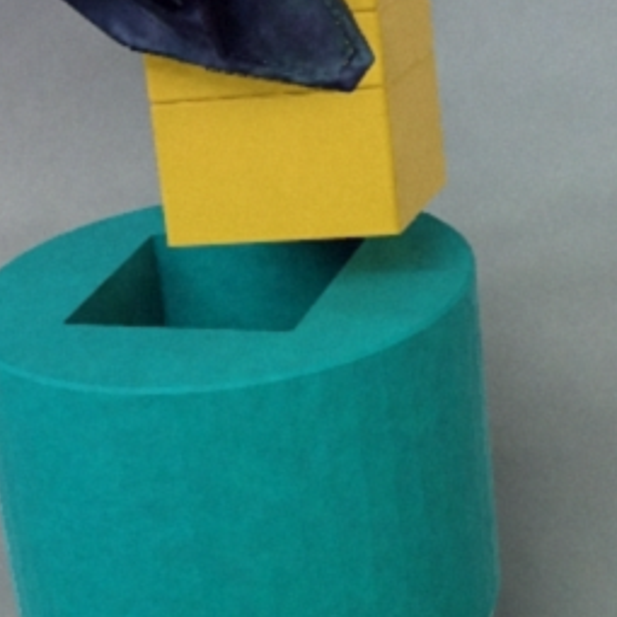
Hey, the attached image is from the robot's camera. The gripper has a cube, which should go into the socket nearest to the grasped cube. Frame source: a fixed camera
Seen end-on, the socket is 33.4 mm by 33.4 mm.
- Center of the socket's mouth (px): [218, 279]
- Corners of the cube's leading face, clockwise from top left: [166, 247], [234, 195], [447, 182], [400, 234]

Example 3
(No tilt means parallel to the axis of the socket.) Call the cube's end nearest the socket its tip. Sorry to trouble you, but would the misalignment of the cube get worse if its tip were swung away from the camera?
No
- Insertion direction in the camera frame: [0.12, 0.90, 0.42]
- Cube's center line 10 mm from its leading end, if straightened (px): [304, 144]
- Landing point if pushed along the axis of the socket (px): [318, 269]

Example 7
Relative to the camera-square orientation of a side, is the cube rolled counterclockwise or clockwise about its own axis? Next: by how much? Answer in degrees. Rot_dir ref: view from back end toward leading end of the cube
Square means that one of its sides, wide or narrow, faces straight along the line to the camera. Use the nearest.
16° clockwise

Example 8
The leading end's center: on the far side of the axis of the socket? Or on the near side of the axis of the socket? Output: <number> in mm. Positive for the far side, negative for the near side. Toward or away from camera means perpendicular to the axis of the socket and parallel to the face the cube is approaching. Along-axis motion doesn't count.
-0.9
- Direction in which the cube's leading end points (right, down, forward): [0.12, 0.95, 0.28]
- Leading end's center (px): [311, 213]

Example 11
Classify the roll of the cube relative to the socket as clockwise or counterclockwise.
Counterclockwise
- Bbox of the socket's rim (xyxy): [60, 233, 366, 332]

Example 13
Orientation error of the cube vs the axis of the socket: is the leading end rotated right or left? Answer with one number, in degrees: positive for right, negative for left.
0
